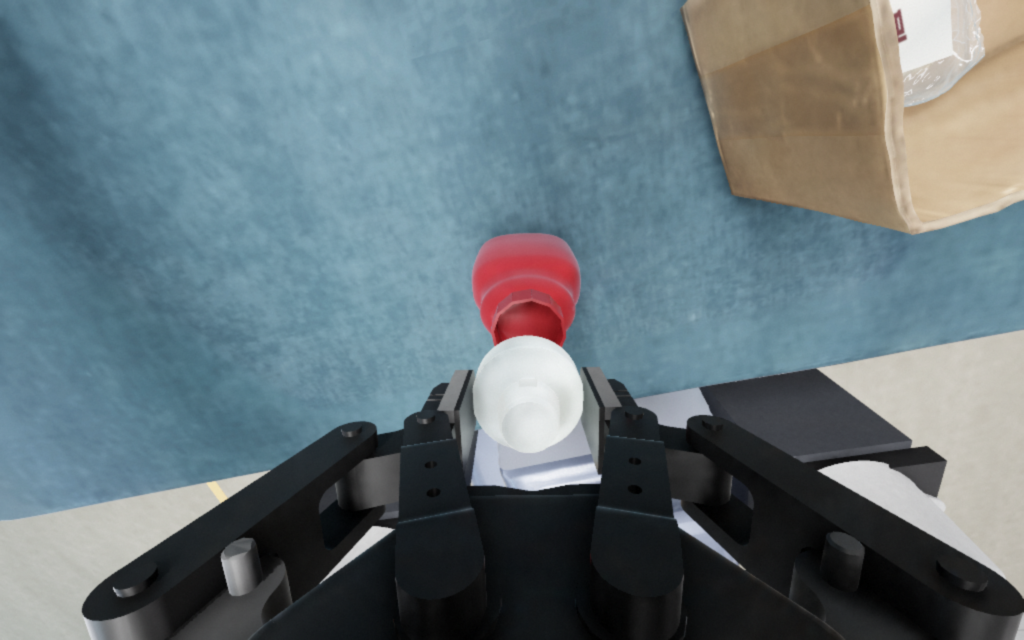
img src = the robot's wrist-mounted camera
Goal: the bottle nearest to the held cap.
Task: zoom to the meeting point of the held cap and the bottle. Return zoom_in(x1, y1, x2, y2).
zoom_in(340, 210, 610, 480)
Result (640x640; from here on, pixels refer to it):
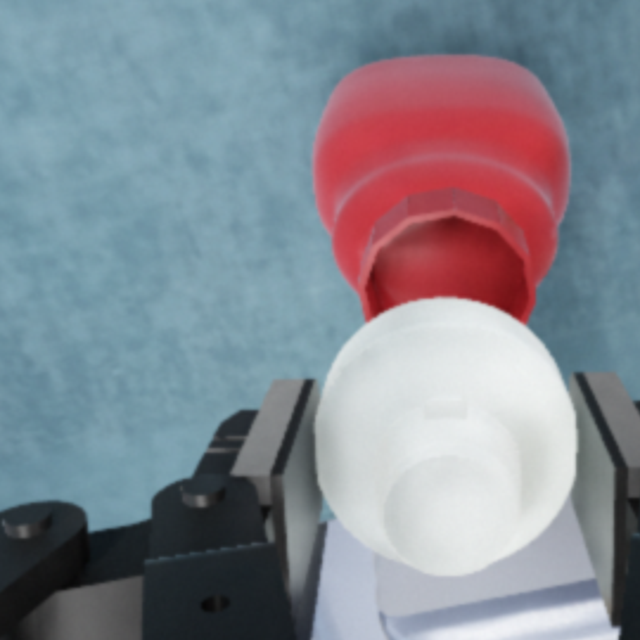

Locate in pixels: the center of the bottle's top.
(447, 293)

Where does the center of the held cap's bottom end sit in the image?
(443, 414)

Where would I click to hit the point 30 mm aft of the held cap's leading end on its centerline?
(448, 497)

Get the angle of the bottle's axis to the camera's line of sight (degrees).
25°

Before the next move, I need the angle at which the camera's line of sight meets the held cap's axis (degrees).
22°

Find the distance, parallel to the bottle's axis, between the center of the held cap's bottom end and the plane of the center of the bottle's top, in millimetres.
34 mm

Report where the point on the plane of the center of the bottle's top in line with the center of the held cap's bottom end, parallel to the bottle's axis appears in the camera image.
(440, 323)

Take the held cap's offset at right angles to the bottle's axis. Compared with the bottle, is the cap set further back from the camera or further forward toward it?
Further back

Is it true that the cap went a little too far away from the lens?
Yes

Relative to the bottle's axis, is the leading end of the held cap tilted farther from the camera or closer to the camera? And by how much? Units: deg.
farther, 10°

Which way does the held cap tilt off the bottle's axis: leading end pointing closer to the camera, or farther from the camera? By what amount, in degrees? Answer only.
farther, 10°
